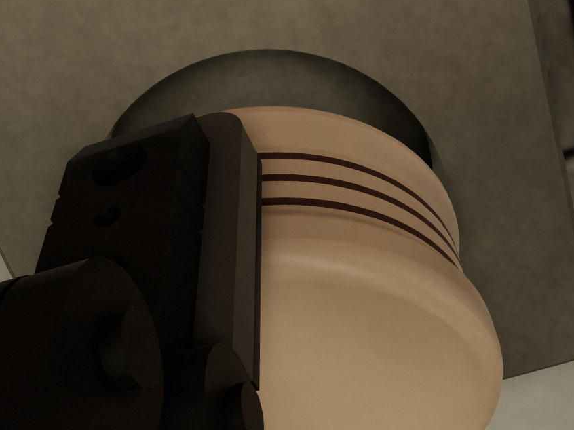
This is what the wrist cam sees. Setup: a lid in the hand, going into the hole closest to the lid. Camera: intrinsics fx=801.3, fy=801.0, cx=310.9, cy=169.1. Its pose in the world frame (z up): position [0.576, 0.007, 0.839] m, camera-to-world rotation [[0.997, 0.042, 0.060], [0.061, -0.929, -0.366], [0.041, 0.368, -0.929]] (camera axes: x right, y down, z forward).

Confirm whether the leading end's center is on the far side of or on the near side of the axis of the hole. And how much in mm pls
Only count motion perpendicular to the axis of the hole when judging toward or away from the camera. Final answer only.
Far side, 0.3 mm
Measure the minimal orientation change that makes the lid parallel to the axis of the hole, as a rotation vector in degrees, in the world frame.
[-18, -4, 0]
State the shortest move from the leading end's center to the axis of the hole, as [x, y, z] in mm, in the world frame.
[0.7, 0.3, 0.0]
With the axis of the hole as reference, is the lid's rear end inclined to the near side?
No
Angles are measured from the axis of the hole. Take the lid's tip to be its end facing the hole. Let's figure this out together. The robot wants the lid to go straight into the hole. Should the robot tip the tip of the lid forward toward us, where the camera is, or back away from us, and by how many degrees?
Back away from us, 17.7 degrees.
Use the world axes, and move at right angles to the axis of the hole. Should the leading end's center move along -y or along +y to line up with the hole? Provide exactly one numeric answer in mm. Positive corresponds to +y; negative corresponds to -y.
0.3
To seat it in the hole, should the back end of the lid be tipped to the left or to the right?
left
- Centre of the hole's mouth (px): (269, 228)
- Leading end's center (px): (265, 263)
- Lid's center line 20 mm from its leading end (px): (271, 361)
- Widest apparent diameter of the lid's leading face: 392 px
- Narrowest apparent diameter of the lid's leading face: 276 px
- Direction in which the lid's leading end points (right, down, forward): [-0.10, -0.63, 0.77]
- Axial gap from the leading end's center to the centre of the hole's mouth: 13.0 mm
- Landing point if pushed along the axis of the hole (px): (265, 229)
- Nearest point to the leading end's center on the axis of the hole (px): (269, 262)
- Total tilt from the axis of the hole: 18.1 deg
